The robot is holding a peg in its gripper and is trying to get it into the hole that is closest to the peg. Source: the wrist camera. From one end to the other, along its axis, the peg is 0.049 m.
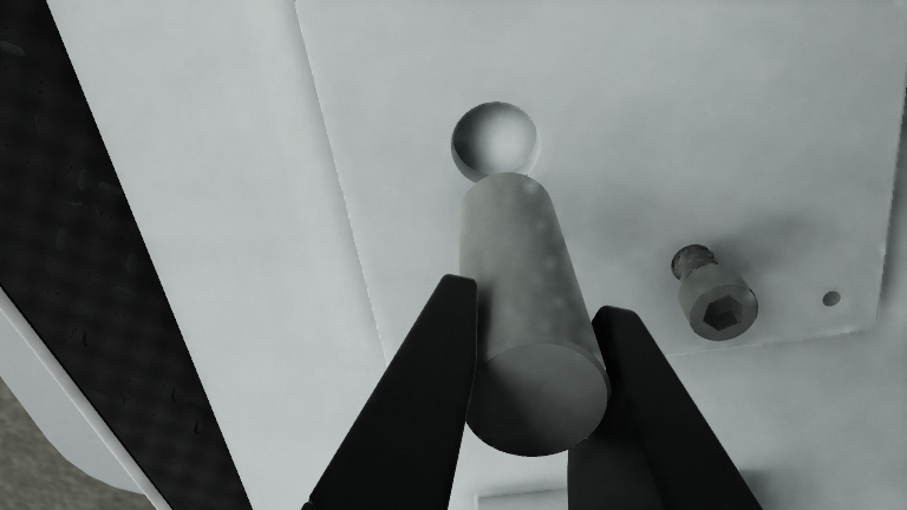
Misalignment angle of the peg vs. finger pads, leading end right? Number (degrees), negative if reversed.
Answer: 0

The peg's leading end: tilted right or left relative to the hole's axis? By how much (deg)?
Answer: 1° left

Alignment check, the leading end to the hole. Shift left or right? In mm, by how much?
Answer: 0.5 mm left

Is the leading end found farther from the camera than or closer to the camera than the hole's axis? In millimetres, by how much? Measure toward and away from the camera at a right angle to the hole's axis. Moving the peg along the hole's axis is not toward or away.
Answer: 4.7 mm farther

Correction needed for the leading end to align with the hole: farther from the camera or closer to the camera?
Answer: closer

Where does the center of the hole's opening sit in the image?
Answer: (495, 146)

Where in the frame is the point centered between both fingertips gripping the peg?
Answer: (514, 314)

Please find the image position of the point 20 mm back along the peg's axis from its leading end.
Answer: (515, 272)

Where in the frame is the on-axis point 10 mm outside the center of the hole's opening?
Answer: (497, 163)

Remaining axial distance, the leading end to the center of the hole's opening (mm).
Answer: 23.4 mm

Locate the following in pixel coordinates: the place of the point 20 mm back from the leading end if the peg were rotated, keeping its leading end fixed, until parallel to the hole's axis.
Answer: (512, 273)

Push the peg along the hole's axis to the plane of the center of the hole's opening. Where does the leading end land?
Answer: (500, 168)
